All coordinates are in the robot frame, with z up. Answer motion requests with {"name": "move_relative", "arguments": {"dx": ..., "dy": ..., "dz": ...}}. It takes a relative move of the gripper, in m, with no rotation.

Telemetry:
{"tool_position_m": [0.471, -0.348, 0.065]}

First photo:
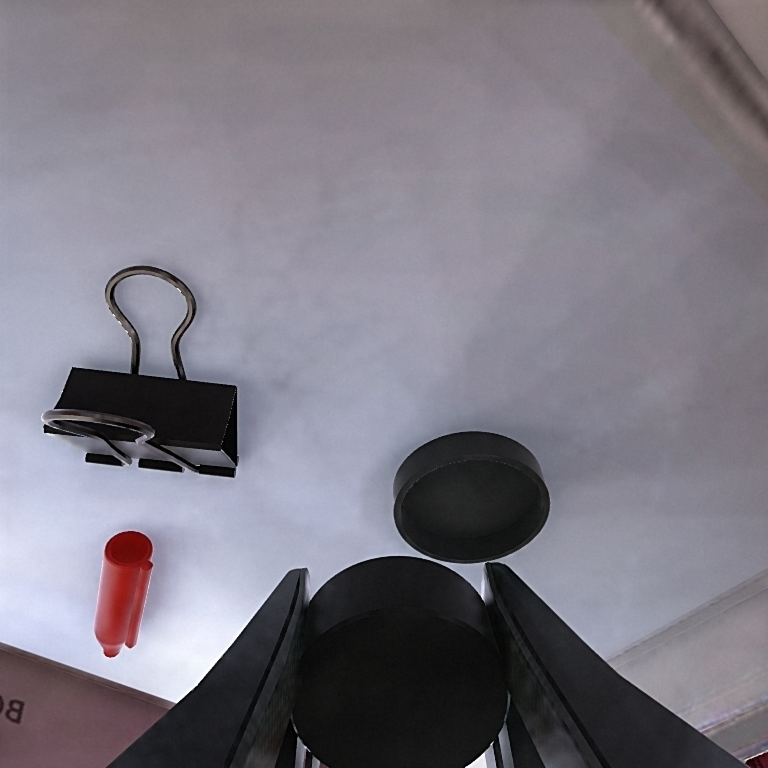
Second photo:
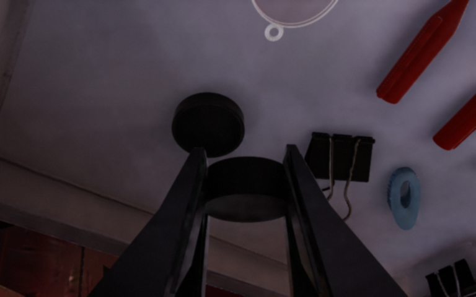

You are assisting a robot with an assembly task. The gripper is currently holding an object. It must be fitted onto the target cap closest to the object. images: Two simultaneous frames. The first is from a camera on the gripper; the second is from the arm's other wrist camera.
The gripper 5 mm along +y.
{"name": "move_relative", "arguments": {"dx": 0.000, "dy": 0.005, "dz": 0.000}}
